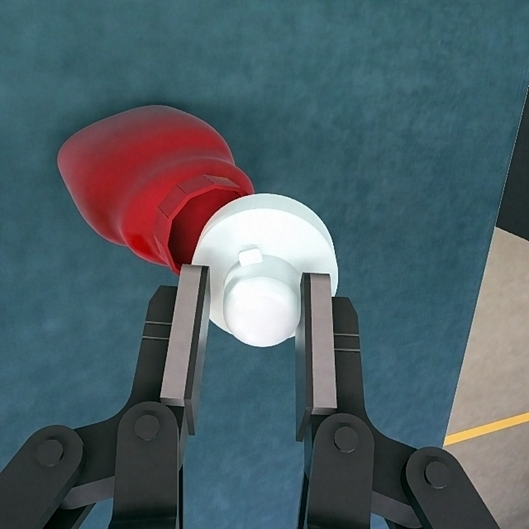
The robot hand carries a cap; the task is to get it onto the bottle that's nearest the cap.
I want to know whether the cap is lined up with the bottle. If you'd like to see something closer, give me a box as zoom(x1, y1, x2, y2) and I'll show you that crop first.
zoom(90, 80, 400, 390)
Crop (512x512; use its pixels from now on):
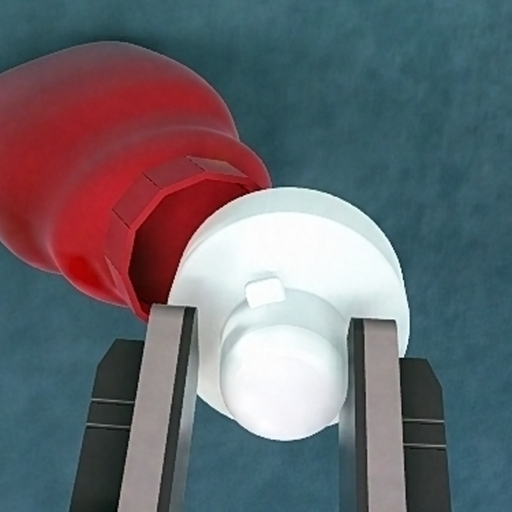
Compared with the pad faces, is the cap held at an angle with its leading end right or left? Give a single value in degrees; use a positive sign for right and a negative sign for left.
+1
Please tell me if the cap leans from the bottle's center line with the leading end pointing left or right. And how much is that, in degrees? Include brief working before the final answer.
Leading end at [289, 294]
30 mm back along its center line: [284, 373]
If it were straight, that would be at [367, 363]
The difference has a component of 76.0 px left
At about 5.82 px/mm, that's 76.0 / 5.82 = 13.1 mm
Its tail end leans asin(13.1 / 30) = 26° that way, so its leading end points right
So: right, 26°
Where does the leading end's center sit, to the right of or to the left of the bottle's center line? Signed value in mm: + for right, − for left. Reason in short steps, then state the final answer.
Leading end at [289, 294], bottle at [209, 260]
Gap along the axis ≈ 20.7 mm
Pushed straight on, it lands at [247, 257]
Its miss has a component of 38.4 px right
Scale that way ≈ 4.71 px/mm
Offset = 38.4 / 4.71 = 8.2 mm
So: +8.2
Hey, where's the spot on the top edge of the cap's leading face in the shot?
[289, 186]
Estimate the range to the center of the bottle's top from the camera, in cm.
19.3 cm
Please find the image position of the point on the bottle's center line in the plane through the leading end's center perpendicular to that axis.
[248, 299]
